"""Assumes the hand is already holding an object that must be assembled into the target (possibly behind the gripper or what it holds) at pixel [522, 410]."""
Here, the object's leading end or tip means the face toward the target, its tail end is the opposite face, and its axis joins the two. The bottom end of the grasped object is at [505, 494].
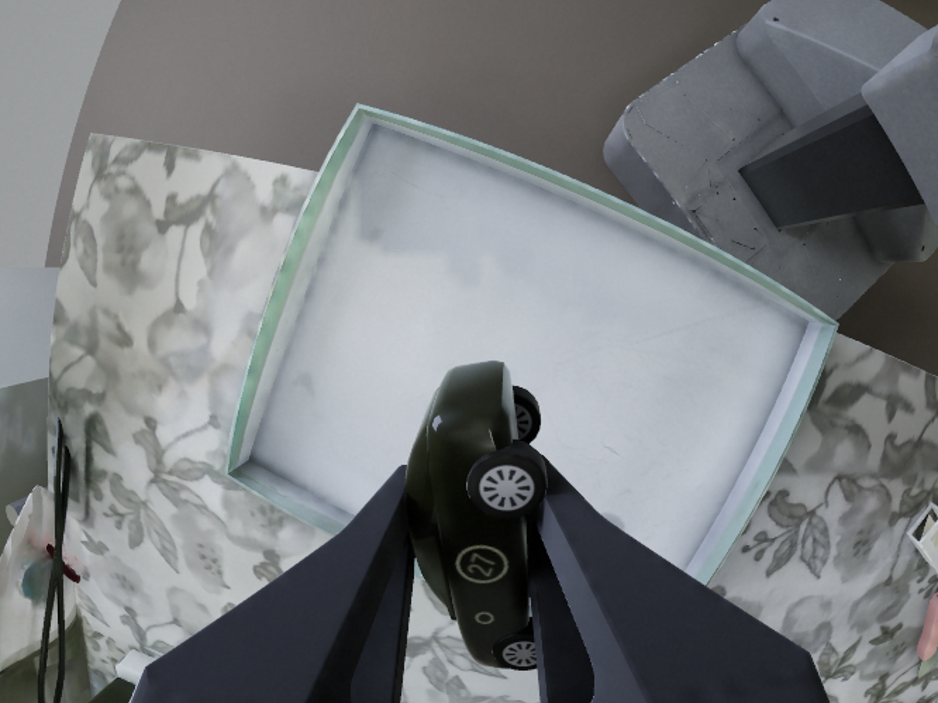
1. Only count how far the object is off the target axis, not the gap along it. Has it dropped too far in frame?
No
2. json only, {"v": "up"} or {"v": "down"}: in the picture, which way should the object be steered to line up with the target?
{"v": "down"}
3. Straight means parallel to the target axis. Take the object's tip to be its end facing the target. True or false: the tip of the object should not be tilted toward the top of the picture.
True
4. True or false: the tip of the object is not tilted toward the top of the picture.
False
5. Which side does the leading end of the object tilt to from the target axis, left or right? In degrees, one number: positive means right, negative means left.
0
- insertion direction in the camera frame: [0.12, -0.11, 0.99]
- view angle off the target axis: 14°
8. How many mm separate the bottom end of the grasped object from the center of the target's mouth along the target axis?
Unclear from nearly end-on: roughly 121 to 149 mm. A side view would help.
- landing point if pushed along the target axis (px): [511, 382]
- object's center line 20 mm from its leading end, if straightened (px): [503, 532]
